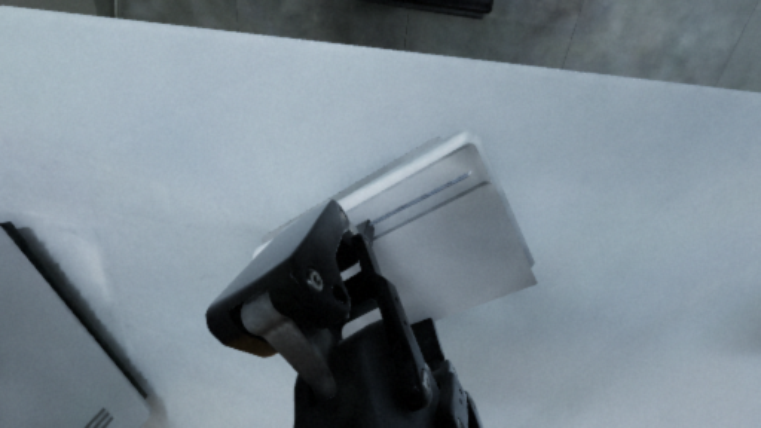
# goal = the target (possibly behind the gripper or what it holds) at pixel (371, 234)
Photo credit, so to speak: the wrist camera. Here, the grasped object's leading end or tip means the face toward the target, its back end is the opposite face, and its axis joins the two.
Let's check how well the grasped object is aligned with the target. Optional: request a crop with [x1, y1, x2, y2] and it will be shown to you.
[120, 18, 530, 428]
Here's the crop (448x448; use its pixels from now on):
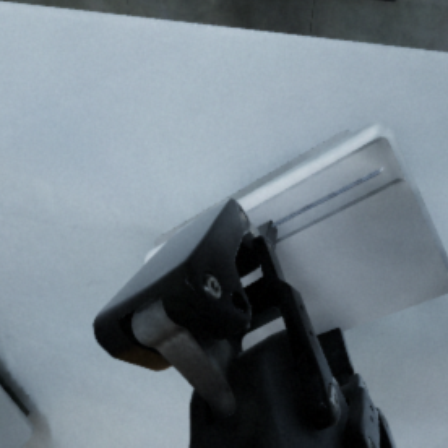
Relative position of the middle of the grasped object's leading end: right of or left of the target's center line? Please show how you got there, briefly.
Leading end at x=287, y=258, target at x=274, y=236
Gap along the axis ≈ 36.5 mm
Pushed straight on, it lands at x=286, y=235
Its miss has a component of 12.5 px right
Scale that way ≈ 1.27 px/mm
Offset = 12.5 / 1.27 = 9.8 mm
So: right
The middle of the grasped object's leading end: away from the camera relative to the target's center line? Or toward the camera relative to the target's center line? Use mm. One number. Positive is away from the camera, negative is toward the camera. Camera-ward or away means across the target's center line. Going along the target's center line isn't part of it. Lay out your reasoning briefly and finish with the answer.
Leading end at x=287, y=258, target at x=274, y=236
Gap along the axis ≈ 36.5 mm
Pushed straight on, it lands at x=286, y=235
Its miss has a component of 1.7 px toward the camera
Scale that way ≈ 1.16 px/mm
Offset = 1.7 / 1.16 = 1.5 mm
So: -1.5
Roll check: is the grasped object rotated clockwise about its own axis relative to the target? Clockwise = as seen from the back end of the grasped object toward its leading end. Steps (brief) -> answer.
Across its leading end, its midline runs from x=187, y=306 to x=420, y=195
Matched to the target, that would run from x=184, y=304 to x=421, y=199
So it's rolled about 2° counterclockwise
So: no
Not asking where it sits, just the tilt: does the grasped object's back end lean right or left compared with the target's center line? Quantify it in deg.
left, 6°
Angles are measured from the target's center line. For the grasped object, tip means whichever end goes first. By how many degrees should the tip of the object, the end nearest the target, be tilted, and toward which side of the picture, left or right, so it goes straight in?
6° to the left
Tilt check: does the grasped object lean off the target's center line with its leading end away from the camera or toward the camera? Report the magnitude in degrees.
toward, 3°
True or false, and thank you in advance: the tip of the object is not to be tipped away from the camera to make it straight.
False
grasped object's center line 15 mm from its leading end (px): x=284, y=271
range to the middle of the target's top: 21.6 cm
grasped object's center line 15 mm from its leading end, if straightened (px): x=287, y=271
